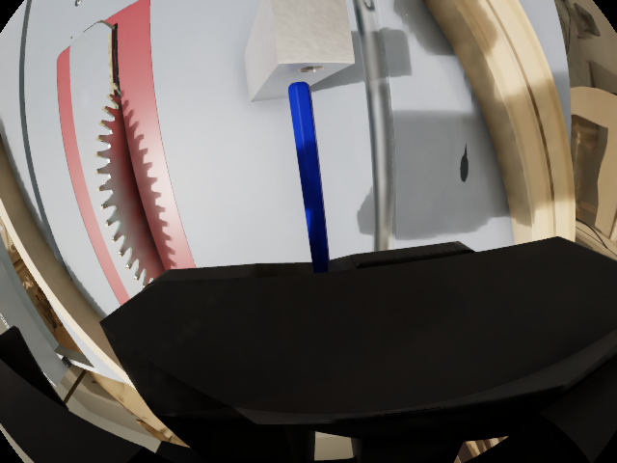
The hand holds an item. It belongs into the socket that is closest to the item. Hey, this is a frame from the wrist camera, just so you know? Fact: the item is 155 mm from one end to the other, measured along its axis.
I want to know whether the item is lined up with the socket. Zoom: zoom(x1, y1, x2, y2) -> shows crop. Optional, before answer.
zoom(220, 40, 360, 180)
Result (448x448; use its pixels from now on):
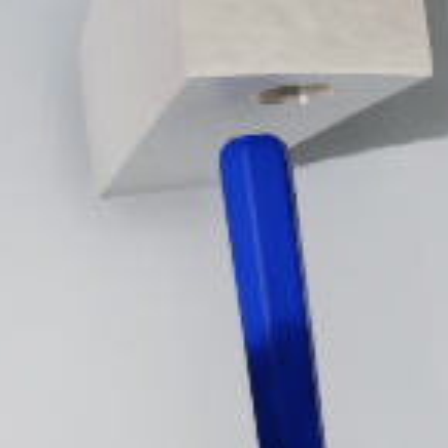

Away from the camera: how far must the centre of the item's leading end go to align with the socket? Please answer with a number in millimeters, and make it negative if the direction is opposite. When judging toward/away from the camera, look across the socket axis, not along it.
0.1
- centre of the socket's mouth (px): [294, 94]
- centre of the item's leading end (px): [251, 135]
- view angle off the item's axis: 85°
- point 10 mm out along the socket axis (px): [307, 200]
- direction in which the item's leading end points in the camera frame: [-0.12, -0.87, -0.48]
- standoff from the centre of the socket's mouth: 3.5 mm
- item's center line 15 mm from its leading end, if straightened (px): [270, 296]
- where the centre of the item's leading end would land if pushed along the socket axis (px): [247, 99]
